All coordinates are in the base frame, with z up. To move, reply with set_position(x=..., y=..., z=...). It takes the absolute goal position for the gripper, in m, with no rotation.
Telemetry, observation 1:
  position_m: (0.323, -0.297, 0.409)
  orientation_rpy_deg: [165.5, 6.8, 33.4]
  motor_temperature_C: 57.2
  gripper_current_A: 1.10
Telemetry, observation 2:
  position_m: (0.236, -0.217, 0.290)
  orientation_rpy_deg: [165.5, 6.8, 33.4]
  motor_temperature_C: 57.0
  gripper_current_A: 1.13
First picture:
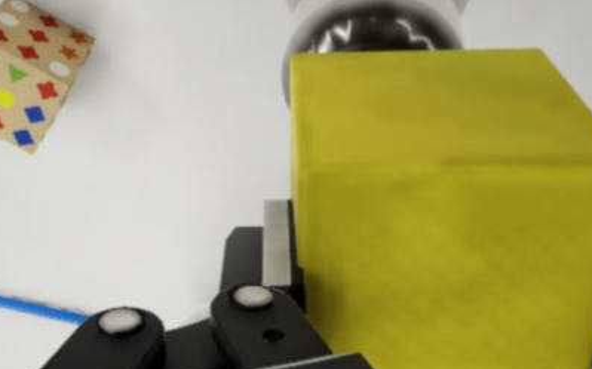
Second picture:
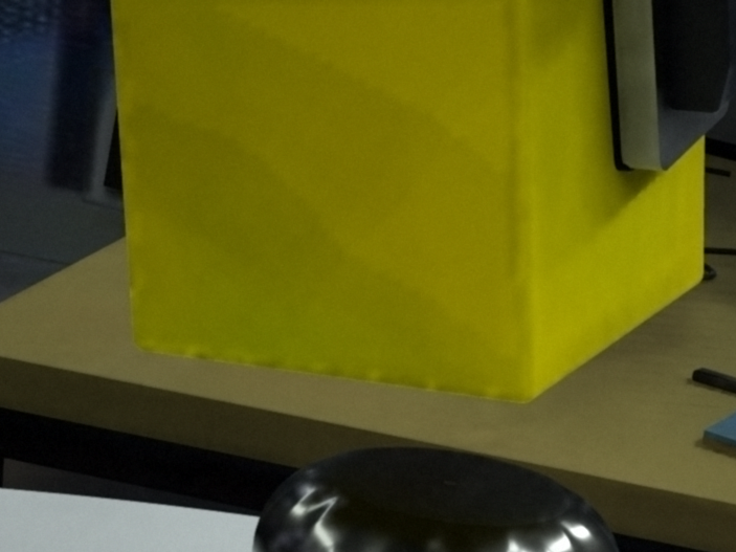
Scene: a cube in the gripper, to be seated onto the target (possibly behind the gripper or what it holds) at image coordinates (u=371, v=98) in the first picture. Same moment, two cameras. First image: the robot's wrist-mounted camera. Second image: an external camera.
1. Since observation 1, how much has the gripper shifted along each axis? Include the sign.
(-0.087, 0.080, -0.119)

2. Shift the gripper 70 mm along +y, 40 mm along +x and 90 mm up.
set_position(x=0.276, y=-0.147, z=0.380)
